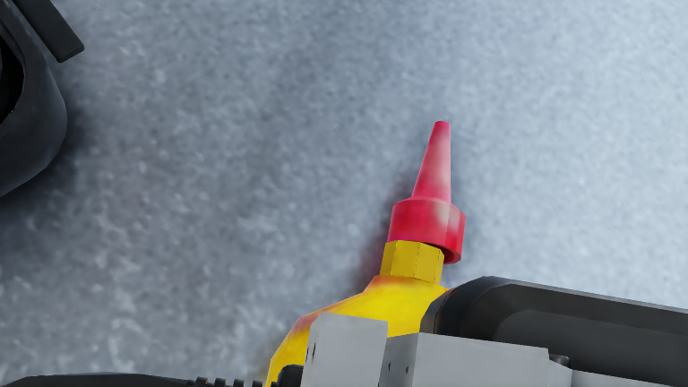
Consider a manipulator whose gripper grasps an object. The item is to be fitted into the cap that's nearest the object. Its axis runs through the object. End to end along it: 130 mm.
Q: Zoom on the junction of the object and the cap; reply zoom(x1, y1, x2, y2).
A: zoom(330, 160, 530, 360)
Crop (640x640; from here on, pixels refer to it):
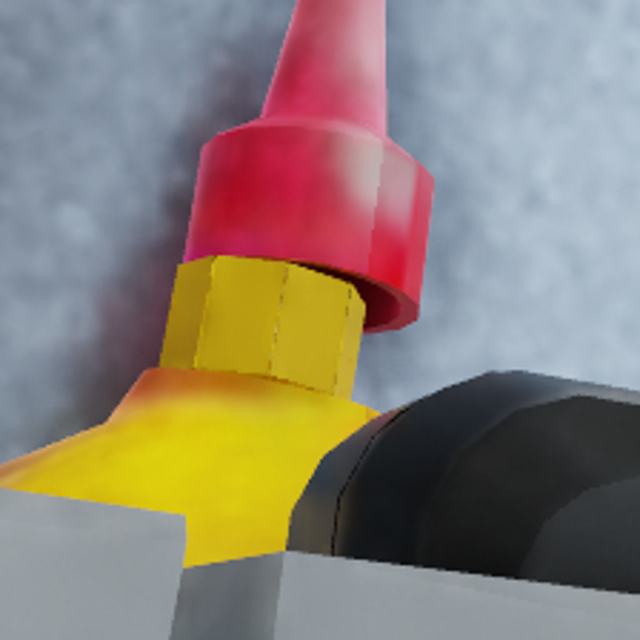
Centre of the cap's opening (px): [300, 294]
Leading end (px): [272, 285]
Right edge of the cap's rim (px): [402, 312]
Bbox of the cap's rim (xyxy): [200, 257, 402, 328]
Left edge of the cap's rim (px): [199, 276]
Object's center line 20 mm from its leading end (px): [229, 532]
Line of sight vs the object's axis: 75 deg
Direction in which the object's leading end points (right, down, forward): [0.19, -0.93, 0.31]
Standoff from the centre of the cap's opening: 1.6 mm
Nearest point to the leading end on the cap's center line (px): [297, 312]
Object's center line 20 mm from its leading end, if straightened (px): [230, 530]
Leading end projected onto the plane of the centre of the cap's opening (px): [275, 266]
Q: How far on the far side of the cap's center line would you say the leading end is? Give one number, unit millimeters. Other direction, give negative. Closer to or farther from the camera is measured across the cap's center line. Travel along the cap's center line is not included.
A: -6.0
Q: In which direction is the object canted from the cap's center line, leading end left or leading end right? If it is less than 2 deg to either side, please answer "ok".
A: ok
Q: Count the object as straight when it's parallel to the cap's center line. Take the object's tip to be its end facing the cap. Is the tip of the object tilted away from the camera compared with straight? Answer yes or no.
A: no
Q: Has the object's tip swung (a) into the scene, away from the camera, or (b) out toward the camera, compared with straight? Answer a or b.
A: b
